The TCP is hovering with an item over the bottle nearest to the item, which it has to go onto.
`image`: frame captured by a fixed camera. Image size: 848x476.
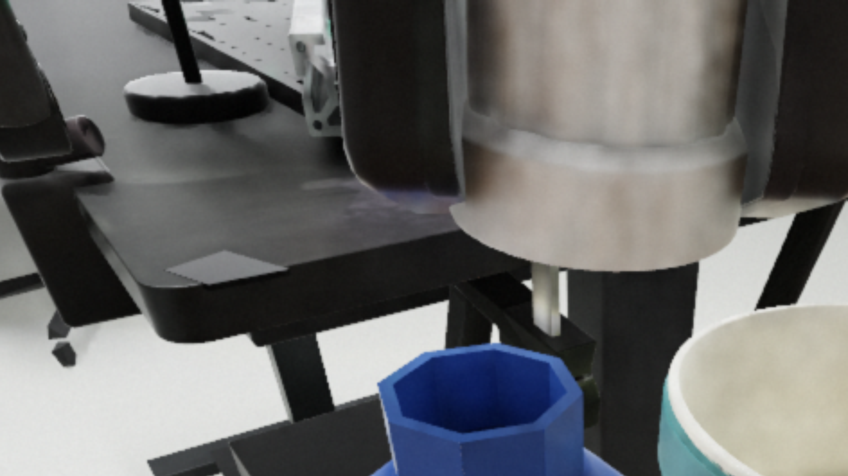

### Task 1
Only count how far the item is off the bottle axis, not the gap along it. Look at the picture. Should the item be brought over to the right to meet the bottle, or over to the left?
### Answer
left
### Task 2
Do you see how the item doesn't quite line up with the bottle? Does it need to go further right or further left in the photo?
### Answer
It needs to go further left.
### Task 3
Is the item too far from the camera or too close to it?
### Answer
Too far from the camera, by 2 mm.
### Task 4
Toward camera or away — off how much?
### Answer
2 mm away from the camera.
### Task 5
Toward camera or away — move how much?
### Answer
2 mm toward the camera.
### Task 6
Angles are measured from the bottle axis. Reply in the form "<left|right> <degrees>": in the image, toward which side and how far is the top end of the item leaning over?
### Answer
right 4
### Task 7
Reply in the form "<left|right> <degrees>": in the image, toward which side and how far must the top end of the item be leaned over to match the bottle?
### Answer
left 4
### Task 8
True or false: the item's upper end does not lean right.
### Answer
false
